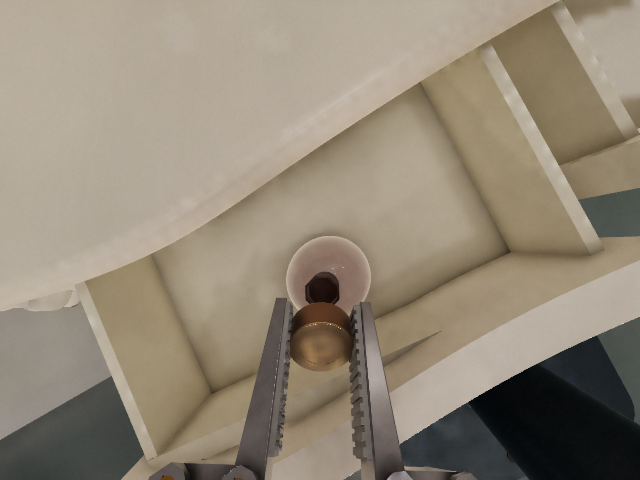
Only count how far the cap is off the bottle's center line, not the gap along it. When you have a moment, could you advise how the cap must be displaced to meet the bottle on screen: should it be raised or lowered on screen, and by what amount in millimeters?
Raised, 8.7 mm

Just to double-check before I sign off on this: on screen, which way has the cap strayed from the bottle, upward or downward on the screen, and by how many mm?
Downward, 8.7 mm

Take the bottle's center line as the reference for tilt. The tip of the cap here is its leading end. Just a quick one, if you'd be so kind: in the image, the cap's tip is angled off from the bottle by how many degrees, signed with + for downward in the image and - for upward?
-25°

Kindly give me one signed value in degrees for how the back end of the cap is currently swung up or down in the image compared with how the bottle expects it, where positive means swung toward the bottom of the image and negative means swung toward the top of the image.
+25°

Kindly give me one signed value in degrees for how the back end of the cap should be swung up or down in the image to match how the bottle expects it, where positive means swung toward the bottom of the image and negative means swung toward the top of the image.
-25°

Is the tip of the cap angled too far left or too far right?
Too far left

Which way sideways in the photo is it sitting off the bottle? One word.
right

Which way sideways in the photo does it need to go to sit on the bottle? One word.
left
